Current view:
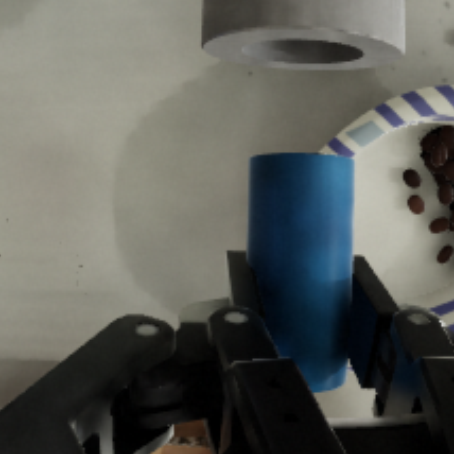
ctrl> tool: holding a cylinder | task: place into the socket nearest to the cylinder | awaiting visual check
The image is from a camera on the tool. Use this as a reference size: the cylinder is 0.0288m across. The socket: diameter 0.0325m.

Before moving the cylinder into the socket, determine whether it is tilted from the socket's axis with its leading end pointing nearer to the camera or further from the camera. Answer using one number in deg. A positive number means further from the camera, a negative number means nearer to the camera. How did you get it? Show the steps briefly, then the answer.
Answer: If it were straight, the cylinder would be seen about 89° from end-on
It's seen about 84° from end-on
Its rear end leans 89 - 84 = 5° nearer to the camera, so its leading end points further from the camera
Answer: 5

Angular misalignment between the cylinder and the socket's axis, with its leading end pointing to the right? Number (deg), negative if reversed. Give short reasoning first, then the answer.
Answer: Leading end at (301, 158)
50 mm back along its center line: (296, 343)
If it were straight, that would be at (291, 339)
The difference has a component of 4.5 px to the right
At about 3.61 px/mm, that's 4.5 / 3.61 = 1.2 mm
Its rear end leans asin(1.2 / 50) = 1° that way, so its leading end points to the left
Answer: -1

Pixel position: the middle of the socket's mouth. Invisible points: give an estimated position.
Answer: (302, 52)

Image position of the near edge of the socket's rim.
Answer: (302, 39)

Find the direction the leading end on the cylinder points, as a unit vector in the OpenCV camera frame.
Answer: [0.02, -1.00, -0.03]

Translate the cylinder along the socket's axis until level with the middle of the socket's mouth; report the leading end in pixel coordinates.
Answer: (304, 55)
